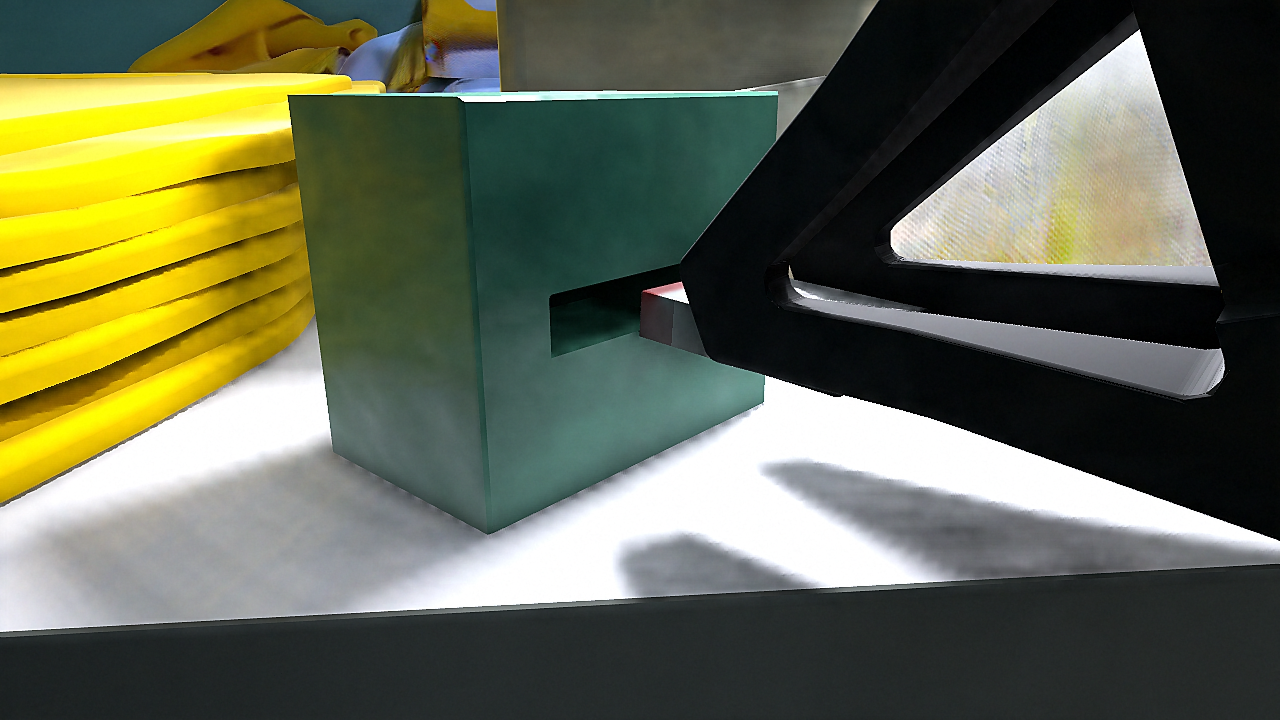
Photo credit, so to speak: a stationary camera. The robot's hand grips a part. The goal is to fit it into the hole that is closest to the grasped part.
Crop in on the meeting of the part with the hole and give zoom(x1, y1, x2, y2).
zoom(390, 100, 840, 550)
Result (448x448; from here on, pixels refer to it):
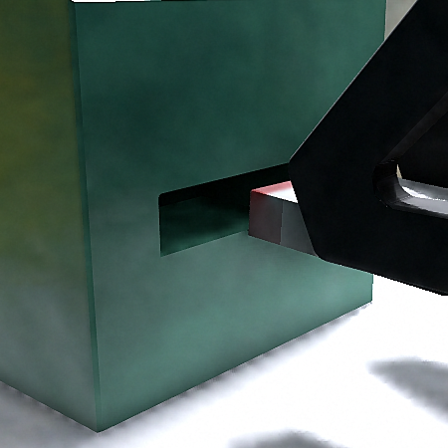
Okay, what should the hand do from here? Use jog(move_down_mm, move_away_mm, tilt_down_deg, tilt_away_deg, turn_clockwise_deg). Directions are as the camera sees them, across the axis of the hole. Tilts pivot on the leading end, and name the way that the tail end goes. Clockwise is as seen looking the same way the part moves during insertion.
jog(3.4, -15.6, -3, -1, -1)
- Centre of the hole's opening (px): (230, 206)
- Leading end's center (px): (301, 198)
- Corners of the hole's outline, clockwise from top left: (158, 194), (291, 161), (290, 215), (160, 257)
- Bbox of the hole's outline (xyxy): [158, 161, 291, 257]
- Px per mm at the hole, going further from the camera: 4.6
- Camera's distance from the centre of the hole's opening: 12.1 cm
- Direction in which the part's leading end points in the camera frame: [-0.75, -0.26, 0.61]
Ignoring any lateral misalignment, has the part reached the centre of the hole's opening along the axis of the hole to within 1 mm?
Yes
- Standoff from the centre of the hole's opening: 0.5 mm
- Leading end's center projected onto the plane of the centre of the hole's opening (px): (298, 197)
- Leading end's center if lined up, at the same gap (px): (232, 206)
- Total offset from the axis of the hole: 16.0 mm
